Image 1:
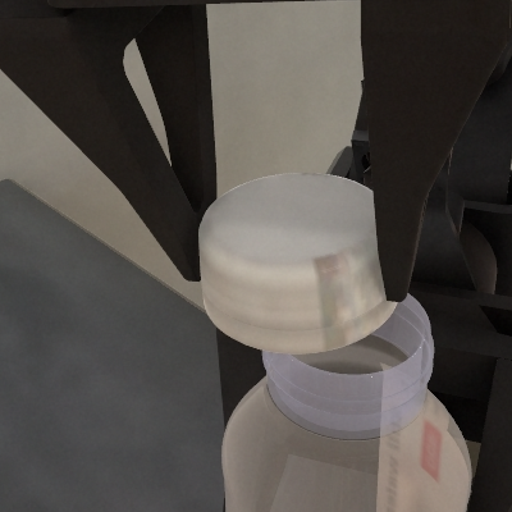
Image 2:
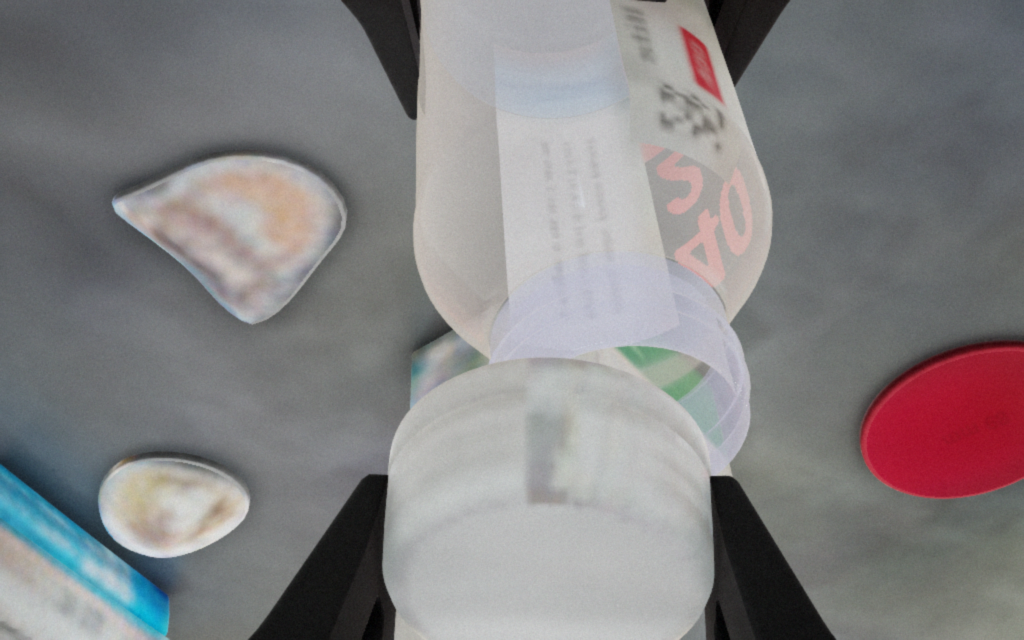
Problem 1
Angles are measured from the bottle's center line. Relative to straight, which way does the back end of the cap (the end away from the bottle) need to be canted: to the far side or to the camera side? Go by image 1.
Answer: Camera side
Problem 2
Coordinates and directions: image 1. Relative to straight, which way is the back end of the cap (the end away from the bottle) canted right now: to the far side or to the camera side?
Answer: Far side
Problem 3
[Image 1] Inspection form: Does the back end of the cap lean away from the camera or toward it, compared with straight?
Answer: The back end leans 2° away from the camera.
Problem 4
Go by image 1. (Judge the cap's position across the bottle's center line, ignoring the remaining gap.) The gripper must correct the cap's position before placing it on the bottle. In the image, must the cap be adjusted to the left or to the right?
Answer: To the right
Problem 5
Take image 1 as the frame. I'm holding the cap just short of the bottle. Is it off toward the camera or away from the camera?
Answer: It's off away from the camera.
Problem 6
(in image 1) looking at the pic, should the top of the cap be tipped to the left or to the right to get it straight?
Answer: right
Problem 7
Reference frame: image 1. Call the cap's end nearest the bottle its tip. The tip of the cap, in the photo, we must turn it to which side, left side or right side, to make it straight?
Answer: left
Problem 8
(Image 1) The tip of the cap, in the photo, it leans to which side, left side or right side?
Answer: right
